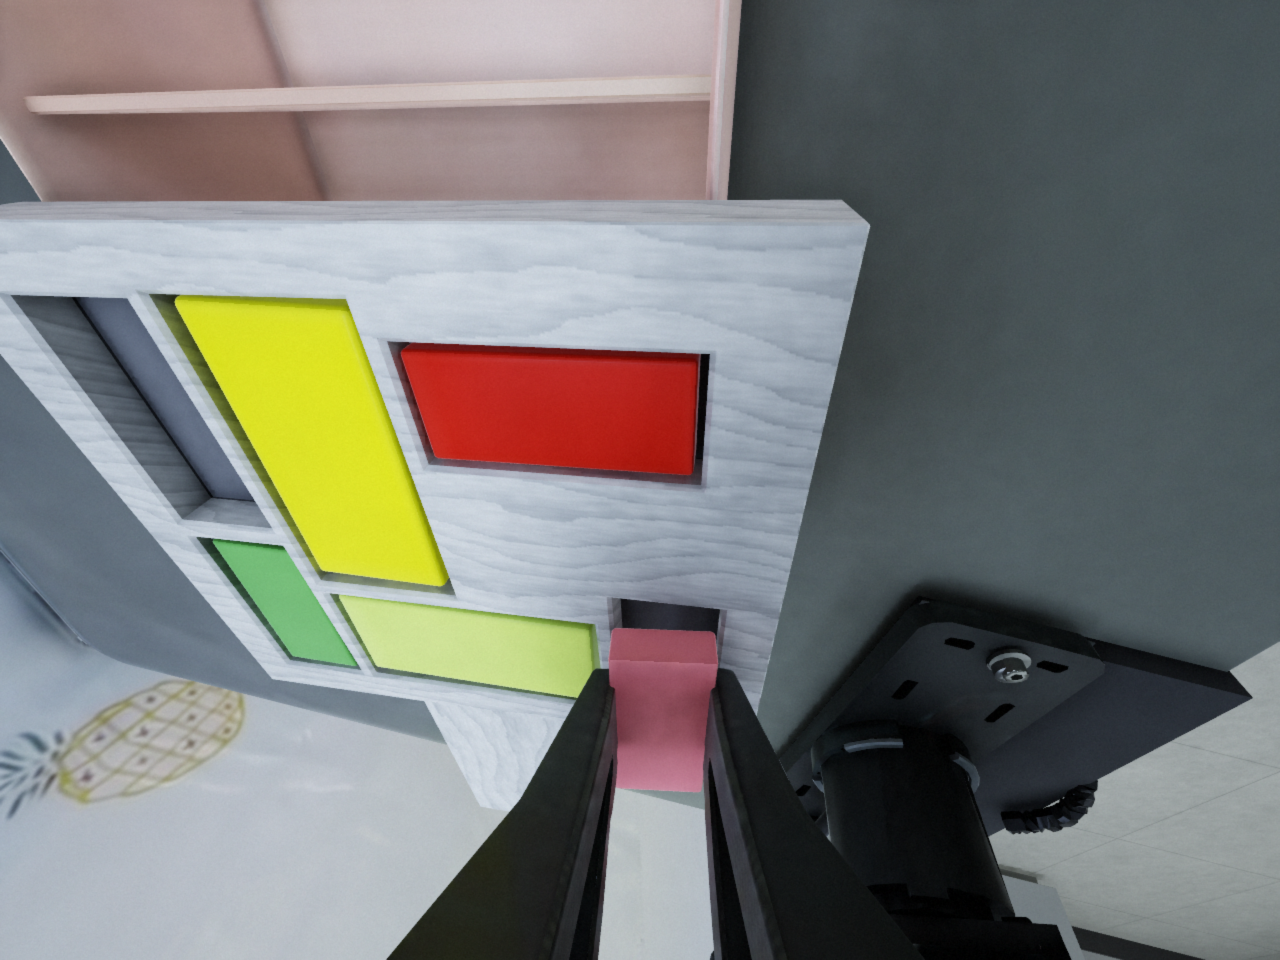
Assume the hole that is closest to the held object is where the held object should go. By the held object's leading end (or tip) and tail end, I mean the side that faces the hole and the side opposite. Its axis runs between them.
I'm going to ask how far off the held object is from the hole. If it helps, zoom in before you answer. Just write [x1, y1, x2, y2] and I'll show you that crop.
[510, 530, 800, 820]
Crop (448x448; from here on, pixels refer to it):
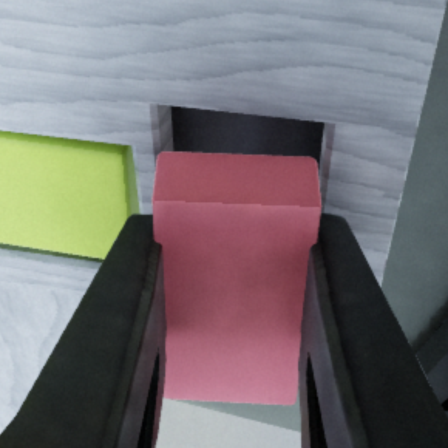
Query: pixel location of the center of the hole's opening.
[239, 221]
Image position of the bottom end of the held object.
[232, 261]
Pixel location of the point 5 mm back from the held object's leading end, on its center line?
[232, 297]
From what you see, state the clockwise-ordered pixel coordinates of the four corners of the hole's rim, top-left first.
[152, 105], [331, 125], [308, 313], [169, 294]
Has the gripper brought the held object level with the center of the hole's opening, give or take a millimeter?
No
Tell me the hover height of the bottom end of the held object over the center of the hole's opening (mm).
6
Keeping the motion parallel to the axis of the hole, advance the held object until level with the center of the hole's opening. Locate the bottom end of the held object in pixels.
[238, 221]
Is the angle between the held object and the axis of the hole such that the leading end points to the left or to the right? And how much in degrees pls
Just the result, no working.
6 degrees left
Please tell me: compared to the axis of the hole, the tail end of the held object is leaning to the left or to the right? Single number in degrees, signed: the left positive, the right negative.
-6
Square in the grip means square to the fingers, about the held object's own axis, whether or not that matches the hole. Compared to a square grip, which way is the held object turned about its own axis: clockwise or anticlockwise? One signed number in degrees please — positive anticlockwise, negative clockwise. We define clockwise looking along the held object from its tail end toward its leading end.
0
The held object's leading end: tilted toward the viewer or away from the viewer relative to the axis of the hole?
Away
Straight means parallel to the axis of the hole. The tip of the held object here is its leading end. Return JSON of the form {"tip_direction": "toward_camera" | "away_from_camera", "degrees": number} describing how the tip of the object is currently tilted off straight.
{"tip_direction": "away_from_camera", "degrees": 5}
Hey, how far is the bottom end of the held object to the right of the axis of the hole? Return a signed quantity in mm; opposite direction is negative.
0
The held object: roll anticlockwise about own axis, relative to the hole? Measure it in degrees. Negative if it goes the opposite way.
-1
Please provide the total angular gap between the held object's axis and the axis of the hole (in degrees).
8
